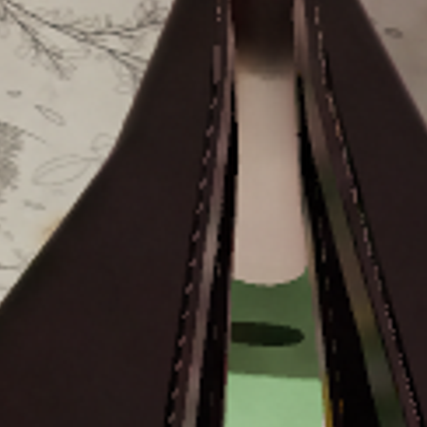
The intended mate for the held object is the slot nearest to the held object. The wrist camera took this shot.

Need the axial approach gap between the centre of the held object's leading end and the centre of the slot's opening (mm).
22.4
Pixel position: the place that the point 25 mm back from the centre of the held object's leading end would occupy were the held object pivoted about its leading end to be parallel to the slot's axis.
(262, 185)
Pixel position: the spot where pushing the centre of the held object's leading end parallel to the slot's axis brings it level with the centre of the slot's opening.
(258, 351)
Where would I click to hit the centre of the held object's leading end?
(260, 281)
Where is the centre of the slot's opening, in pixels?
(258, 334)
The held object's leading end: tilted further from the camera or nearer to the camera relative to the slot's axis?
further
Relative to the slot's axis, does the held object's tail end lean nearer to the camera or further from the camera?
nearer
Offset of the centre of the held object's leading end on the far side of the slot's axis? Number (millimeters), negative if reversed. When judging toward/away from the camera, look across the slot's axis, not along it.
-5.0
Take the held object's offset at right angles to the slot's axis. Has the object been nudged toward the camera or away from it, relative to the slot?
Toward it
